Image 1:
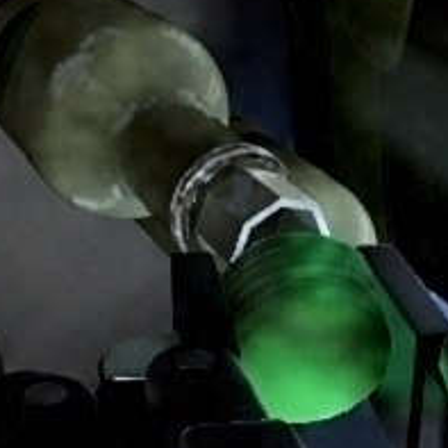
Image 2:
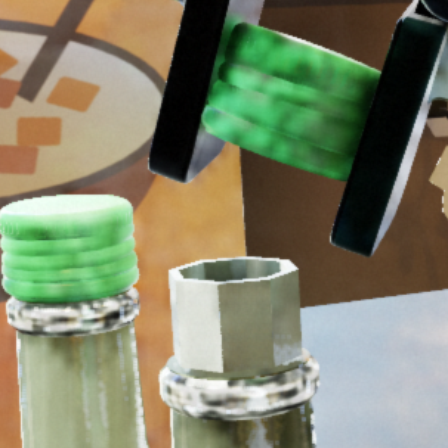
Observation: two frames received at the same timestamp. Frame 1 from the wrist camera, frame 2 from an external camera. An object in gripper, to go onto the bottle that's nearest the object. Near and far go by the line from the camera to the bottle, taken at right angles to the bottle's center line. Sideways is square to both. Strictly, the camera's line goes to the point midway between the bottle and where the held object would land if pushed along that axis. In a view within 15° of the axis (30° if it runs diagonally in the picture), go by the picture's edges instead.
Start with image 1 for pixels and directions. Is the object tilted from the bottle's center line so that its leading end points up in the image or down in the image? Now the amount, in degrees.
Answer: Up, 21°

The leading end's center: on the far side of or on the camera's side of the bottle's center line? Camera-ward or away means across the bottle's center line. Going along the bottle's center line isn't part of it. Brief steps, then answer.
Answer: Image 1: leading end at [291, 291], bottle at [281, 250]
Image 2: leading end at [278, 156], bottle at [232, 269]
Let g be the gap along the axis, d the offset away from image 1's camera, and s the offset downward in image 1
s ≈ 4.1 mm
In image 1 it looks 5.4 mm out along the axis: 0.67 g + 0.74 d - 0.01 s = 5.4
In image 2 it looks 16.8 mm out along the axis: 0.98 g + 0.18 d + 0.09 s = 16.8
Solving: g = 18.5 mm, d = -9.4 mm
=> Camera's side

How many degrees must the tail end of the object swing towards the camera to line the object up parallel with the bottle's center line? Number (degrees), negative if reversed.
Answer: -8
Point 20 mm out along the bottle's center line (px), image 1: [343, 305]
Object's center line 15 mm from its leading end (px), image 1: [307, 357]
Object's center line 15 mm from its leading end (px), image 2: [311, 62]
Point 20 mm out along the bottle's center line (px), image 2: [225, 143]
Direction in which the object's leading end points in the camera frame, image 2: [-0.34, 0.93, 0.10]
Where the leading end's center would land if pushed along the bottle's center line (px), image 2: [284, 275]
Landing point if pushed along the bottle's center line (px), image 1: [235, 240]

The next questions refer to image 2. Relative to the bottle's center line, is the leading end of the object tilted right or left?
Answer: Left

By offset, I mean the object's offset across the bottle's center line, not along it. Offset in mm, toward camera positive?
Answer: 6.5 mm

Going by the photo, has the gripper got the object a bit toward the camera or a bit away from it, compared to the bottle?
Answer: A bit toward the camera, 6.5 mm.

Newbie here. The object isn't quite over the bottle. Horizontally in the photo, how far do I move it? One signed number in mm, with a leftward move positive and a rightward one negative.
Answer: +7.9 mm

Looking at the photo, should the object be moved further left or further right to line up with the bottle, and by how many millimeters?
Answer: Further left, 7.9 mm
